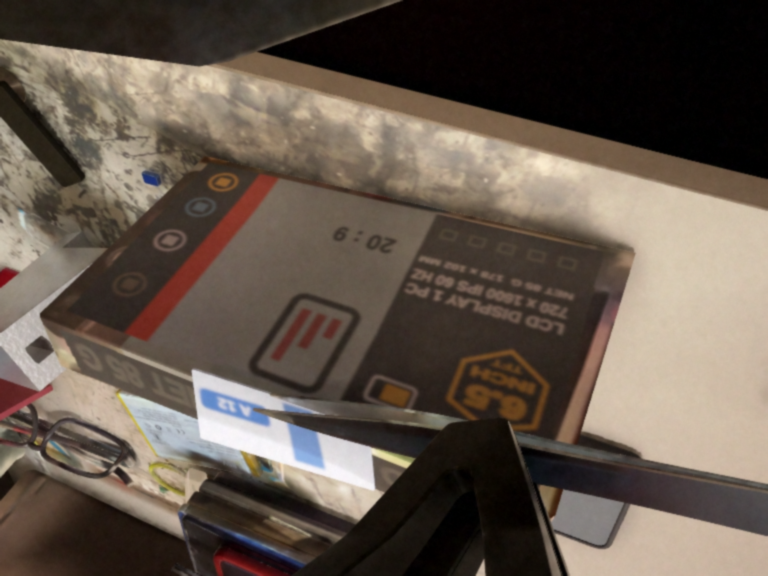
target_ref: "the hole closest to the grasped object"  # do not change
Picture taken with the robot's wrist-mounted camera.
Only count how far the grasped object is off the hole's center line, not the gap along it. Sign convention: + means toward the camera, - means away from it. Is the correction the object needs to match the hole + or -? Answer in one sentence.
The correction is +.

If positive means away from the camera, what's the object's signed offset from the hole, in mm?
+3.8 mm

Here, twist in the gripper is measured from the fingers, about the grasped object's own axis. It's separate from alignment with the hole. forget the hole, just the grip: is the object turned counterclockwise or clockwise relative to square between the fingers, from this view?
clockwise

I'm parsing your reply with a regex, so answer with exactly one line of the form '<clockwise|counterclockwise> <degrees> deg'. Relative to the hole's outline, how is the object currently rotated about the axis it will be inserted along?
clockwise 6 deg
